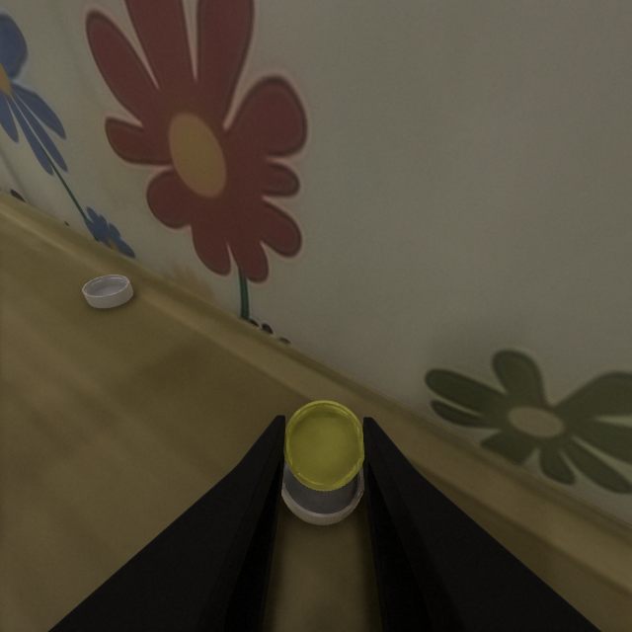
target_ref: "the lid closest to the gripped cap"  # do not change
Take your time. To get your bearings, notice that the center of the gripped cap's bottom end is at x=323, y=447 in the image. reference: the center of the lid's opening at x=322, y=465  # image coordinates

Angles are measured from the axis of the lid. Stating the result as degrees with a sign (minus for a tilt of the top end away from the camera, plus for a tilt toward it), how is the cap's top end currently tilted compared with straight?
+16°

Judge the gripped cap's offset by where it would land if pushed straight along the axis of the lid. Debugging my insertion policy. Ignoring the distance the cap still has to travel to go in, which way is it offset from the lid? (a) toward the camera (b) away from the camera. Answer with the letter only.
a

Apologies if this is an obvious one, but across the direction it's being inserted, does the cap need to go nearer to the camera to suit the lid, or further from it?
further

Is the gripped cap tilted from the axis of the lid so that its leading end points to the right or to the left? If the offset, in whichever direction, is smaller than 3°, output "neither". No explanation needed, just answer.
neither

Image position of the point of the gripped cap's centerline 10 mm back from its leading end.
x=324, y=441

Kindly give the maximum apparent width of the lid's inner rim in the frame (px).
89 px

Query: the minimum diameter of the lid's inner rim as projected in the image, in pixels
83 px

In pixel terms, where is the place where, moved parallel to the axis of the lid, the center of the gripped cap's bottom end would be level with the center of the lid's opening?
x=318, y=473
